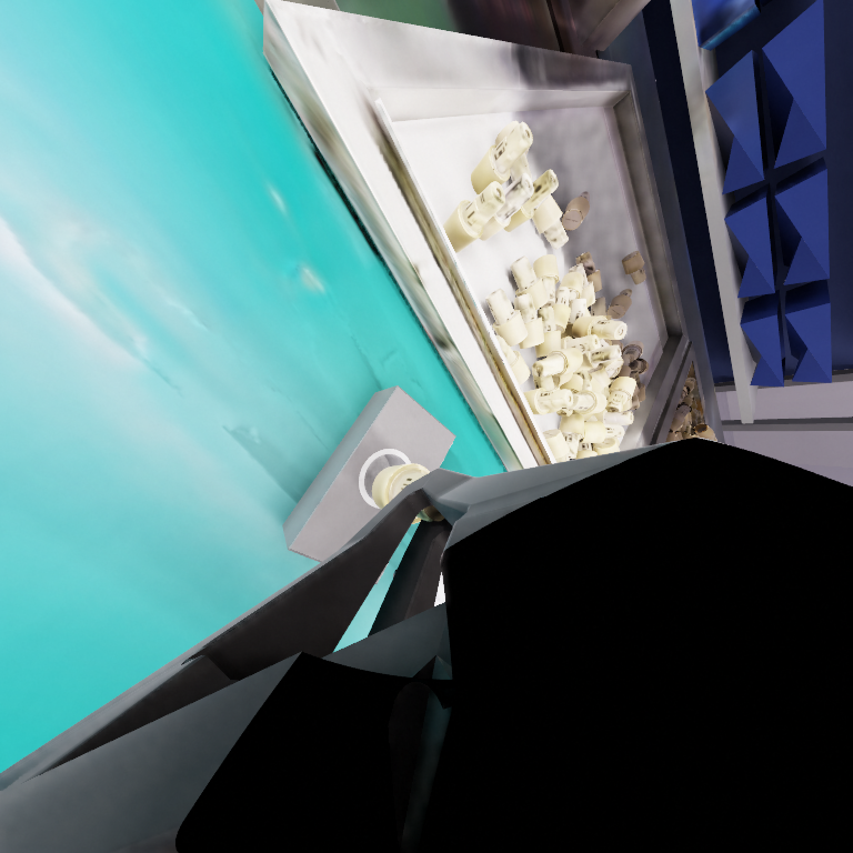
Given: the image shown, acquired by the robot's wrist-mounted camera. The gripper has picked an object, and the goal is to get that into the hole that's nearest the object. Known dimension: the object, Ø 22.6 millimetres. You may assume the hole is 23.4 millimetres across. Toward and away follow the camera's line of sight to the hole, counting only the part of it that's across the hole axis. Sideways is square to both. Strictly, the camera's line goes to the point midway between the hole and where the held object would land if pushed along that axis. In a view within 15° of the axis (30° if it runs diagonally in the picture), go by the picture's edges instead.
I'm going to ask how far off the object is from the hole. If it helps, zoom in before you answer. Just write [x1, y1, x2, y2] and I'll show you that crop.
[320, 430, 440, 550]
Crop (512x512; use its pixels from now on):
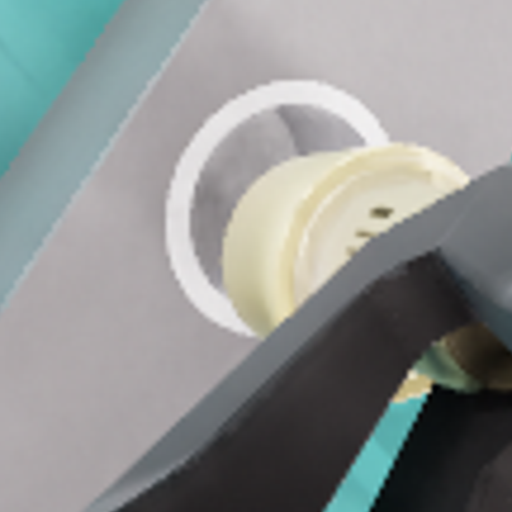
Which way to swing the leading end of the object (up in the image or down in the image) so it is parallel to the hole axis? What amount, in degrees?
4 degrees up
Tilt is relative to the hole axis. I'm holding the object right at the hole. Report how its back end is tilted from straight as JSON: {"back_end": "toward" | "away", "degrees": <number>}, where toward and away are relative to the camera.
{"back_end": "toward", "degrees": 6}
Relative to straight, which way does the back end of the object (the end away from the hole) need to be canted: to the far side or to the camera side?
Far side
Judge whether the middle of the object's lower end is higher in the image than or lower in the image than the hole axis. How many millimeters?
3 mm lower
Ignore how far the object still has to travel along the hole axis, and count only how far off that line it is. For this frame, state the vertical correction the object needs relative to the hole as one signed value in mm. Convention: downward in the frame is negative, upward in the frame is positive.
+3 mm
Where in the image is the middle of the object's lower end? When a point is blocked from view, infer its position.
(313, 251)
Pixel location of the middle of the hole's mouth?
(289, 207)
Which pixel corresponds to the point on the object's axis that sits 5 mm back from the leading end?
(331, 256)
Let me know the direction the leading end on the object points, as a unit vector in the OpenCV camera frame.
[-0.48, 0.12, 0.87]
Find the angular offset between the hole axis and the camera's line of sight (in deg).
26
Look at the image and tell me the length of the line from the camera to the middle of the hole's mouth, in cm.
12.6 cm
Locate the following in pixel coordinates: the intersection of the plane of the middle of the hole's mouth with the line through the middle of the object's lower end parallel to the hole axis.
(280, 236)
